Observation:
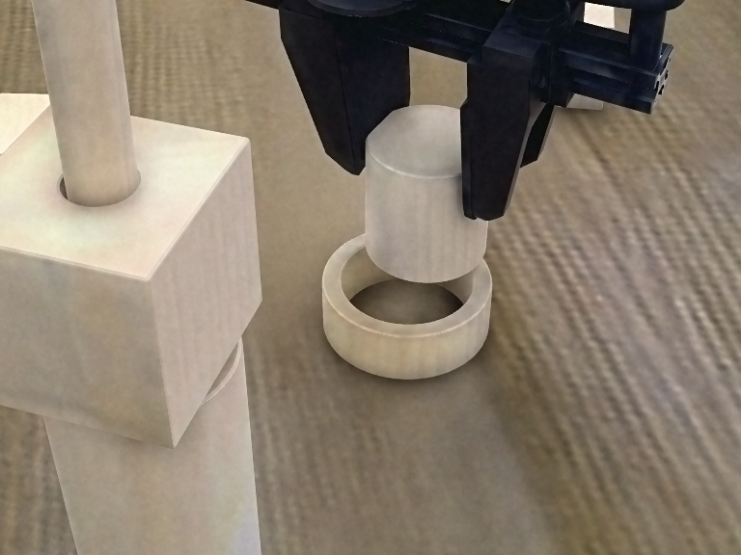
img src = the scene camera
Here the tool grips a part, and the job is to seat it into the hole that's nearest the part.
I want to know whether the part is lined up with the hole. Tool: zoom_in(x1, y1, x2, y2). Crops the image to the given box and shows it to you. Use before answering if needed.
zoom_in(270, 120, 570, 420)
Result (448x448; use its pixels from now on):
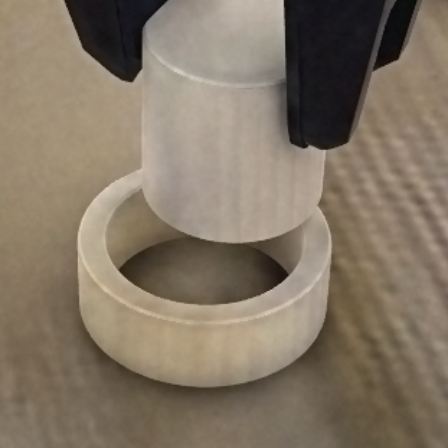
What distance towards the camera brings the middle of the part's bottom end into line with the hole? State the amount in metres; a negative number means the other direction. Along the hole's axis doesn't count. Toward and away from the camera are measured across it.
0.0030
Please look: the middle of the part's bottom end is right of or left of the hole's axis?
Right
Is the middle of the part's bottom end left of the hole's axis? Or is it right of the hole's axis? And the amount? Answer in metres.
0.0041 m right
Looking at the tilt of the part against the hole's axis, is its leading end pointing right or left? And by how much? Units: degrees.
0°
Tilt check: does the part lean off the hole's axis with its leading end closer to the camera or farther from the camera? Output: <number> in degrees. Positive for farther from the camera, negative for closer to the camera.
1
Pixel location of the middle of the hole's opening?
[204, 234]
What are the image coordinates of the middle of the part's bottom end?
[231, 184]
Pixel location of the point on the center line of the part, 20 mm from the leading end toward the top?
[236, 85]
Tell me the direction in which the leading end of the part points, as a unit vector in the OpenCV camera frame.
[-0.01, 0.75, 0.66]
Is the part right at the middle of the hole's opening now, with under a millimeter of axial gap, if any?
No
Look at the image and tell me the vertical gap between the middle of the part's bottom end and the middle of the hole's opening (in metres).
0.0085
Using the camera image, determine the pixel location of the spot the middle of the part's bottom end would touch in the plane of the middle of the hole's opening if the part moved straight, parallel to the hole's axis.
[230, 223]
